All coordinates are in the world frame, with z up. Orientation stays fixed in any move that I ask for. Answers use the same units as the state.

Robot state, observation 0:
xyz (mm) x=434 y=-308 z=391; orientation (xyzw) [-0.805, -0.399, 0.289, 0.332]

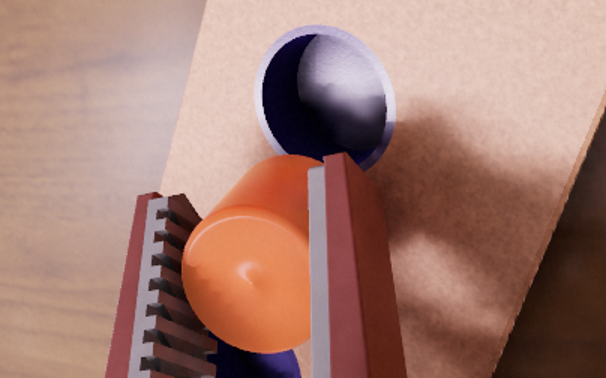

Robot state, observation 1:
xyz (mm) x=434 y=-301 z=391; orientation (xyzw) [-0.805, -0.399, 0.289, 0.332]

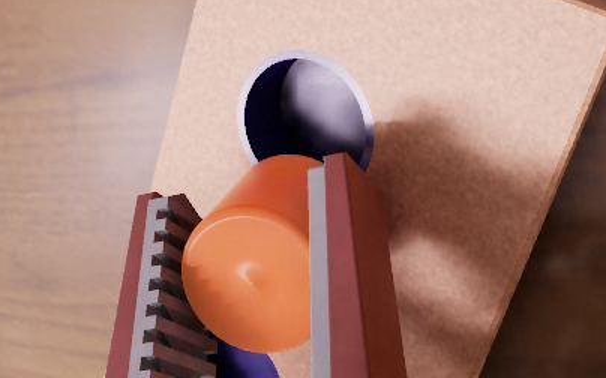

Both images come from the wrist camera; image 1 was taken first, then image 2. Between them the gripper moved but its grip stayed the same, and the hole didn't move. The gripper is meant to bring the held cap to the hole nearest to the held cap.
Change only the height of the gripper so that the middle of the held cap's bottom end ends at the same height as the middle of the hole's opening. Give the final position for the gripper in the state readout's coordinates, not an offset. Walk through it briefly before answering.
Now at x=434 y=-301 z=391
Move by x=0 y=0 z=-5
x: 434 + 0 = 434
y: -301 + 0 = -301
z: 391 - 5 = 386
=> x=434 y=-301 z=386
